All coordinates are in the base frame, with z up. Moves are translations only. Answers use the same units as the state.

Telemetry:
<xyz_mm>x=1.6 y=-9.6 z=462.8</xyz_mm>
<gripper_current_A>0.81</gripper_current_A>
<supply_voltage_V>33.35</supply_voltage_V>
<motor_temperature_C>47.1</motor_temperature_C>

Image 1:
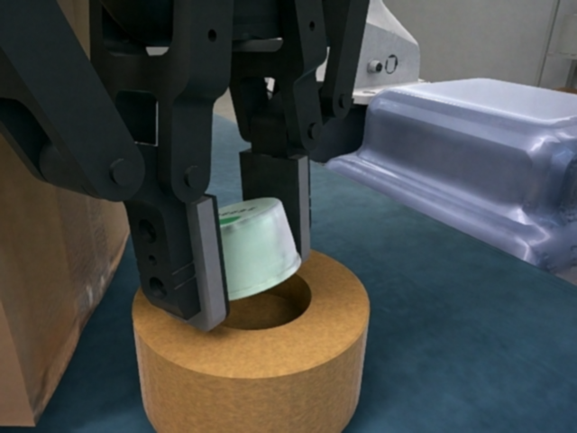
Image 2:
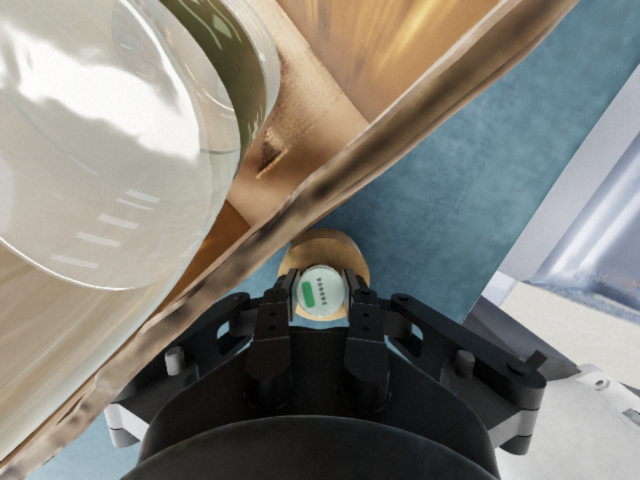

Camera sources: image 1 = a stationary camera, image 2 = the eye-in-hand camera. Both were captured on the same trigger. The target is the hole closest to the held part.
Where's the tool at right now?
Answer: x=1.6 y=-9.6 z=462.8

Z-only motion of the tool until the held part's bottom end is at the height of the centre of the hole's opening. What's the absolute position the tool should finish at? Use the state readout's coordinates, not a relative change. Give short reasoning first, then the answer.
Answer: Now at x=1.6 y=-9.6 z=462.8
Move by x=0.0 y=0.0 z=-7.0
x: 1.6 + 0.0 = 1.6
y: -9.6 + 0.0 = -9.6
z: 462.8 - 7.0 = 455.8
So: x=1.6 y=-9.6 z=455.8
